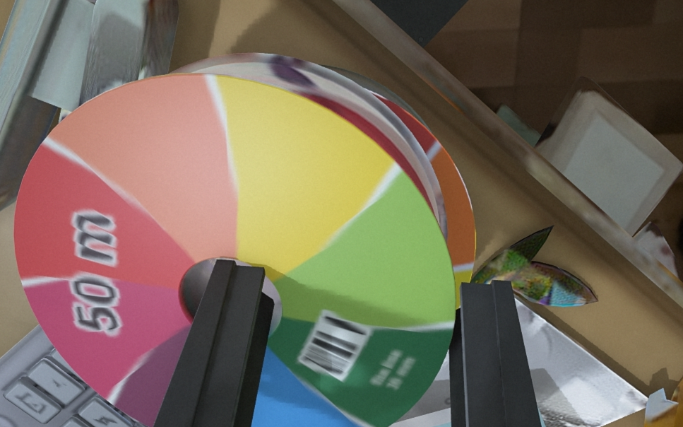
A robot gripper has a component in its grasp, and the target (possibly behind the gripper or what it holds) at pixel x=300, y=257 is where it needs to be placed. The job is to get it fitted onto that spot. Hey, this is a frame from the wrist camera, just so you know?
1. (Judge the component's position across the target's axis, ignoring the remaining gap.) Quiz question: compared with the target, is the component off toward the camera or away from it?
Toward it
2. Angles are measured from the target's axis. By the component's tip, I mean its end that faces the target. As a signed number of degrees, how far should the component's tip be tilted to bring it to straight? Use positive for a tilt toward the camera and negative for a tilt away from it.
-5°
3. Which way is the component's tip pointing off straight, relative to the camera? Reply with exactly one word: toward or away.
toward
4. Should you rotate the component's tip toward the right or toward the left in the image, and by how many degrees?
Toward the left, 6°
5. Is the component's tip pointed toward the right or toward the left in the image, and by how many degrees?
Toward the right, 6°
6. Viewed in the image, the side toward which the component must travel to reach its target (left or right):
Right
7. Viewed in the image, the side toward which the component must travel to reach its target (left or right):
Right
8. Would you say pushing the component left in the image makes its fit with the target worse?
Yes
